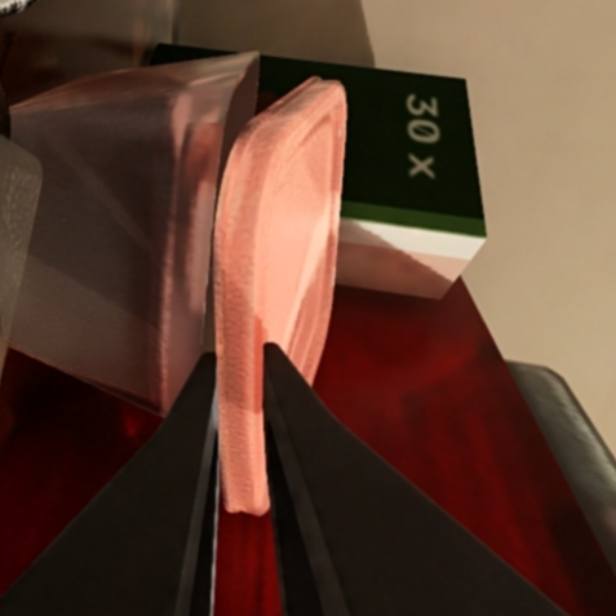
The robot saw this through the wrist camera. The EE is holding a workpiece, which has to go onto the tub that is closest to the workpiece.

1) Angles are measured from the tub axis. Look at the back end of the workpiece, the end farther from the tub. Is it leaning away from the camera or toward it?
Toward it
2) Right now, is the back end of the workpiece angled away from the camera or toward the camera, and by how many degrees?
Toward the camera, 14 degrees
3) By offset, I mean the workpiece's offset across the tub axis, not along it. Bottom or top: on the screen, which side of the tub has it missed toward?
bottom
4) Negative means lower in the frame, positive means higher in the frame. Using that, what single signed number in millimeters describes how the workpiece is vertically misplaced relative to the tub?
-12.6 mm
